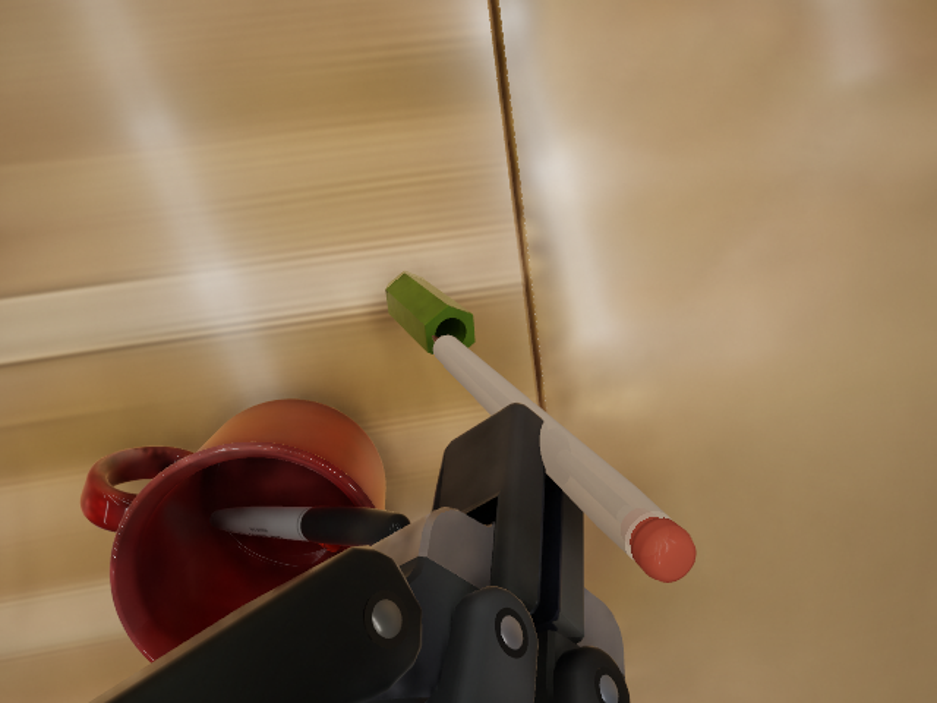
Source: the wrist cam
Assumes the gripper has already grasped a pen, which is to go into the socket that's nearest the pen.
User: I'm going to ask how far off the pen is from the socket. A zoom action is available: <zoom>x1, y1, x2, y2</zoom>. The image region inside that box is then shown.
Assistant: <zoom>350, 270, 500, 420</zoom>
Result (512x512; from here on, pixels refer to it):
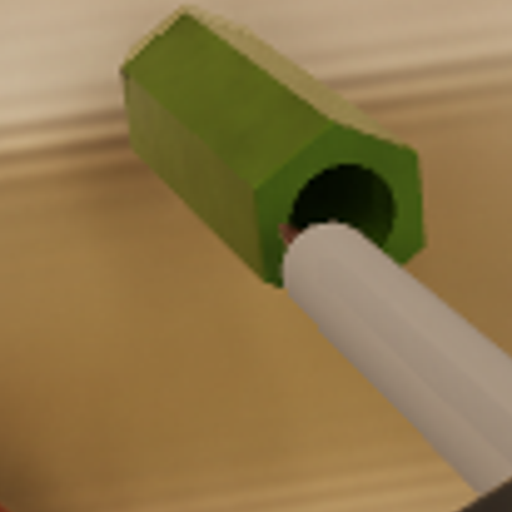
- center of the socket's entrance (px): (342, 218)
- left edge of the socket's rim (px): (289, 225)
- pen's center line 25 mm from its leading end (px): (358, 297)
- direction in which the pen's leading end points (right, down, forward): [-0.29, -0.25, 0.92]
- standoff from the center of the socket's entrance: 2.6 mm
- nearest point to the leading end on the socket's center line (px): (353, 227)
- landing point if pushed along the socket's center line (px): (272, 217)
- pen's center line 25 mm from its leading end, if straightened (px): (387, 323)

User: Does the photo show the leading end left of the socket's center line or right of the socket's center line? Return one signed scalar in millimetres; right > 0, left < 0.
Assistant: -6.9

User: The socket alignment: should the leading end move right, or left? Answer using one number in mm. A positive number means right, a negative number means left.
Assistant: 6.9

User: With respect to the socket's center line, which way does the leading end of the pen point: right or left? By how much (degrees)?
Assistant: 5° right

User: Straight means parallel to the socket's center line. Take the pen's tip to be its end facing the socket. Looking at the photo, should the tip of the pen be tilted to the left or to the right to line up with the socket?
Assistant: To the left.

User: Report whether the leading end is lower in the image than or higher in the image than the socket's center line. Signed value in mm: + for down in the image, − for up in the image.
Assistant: -1.0

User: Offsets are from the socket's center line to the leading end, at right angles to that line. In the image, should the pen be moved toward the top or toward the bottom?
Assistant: Bottom

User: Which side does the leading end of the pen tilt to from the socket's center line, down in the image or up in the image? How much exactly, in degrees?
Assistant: 6° down

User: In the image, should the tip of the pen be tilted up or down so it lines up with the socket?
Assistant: up
